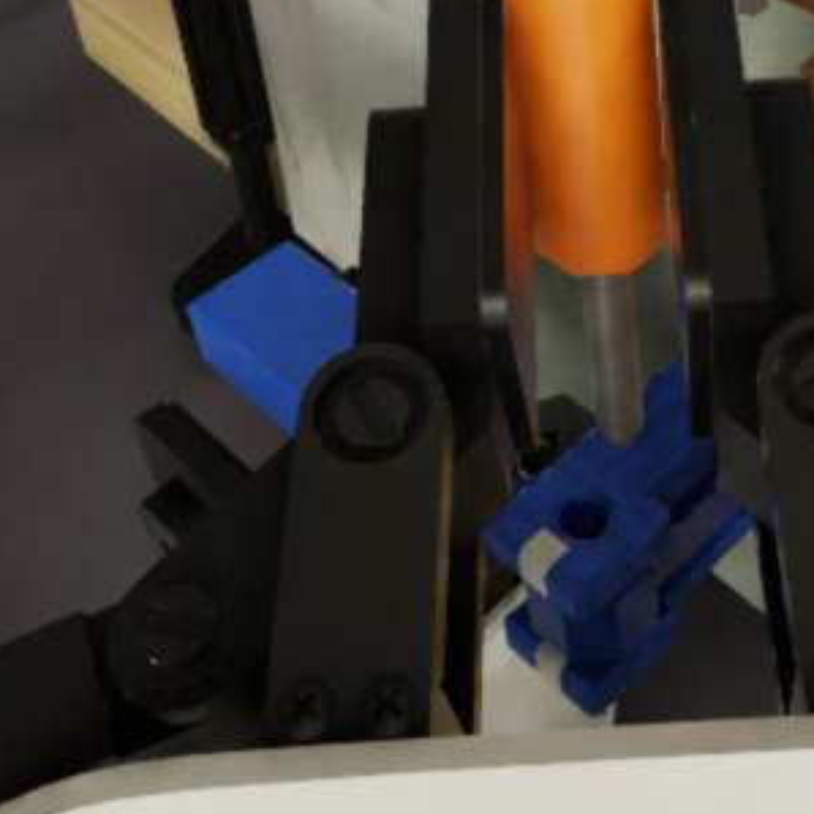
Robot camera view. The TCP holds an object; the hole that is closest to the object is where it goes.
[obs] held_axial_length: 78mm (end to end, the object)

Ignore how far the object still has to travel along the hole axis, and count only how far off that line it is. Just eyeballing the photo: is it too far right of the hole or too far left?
It's too far right.
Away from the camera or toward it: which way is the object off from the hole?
toward
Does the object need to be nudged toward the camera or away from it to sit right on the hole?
Away from it
